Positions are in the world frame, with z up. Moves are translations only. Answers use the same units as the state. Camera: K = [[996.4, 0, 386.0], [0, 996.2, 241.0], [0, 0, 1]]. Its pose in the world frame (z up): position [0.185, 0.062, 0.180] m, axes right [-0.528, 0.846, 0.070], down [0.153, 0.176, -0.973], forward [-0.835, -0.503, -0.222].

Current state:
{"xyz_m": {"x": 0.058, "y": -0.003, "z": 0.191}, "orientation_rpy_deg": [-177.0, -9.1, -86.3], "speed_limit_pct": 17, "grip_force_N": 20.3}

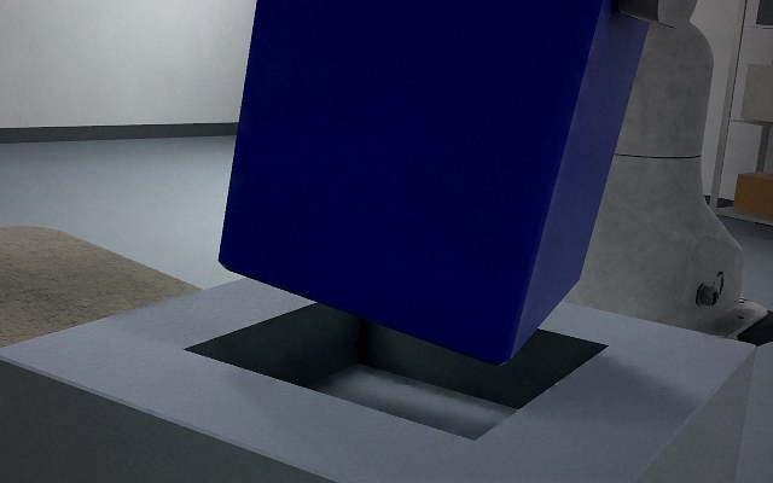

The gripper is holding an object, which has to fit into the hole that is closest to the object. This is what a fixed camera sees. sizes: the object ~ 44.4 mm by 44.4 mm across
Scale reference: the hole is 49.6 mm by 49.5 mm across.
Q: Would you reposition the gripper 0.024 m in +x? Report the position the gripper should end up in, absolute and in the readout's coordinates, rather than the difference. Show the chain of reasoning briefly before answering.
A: Now at {"x": 0.058, "y": -0.003, "z": 0.191}
Move by {"x": 0.024, "y": 0.000, "z": 0.000}
x: 0.058 + 0.024 = 0.082
y: -0.003 + 0.000 = -0.003
z: 0.191 + 0.000 = 0.191
Answer: {"x": 0.082, "y": -0.003, "z": 0.191}
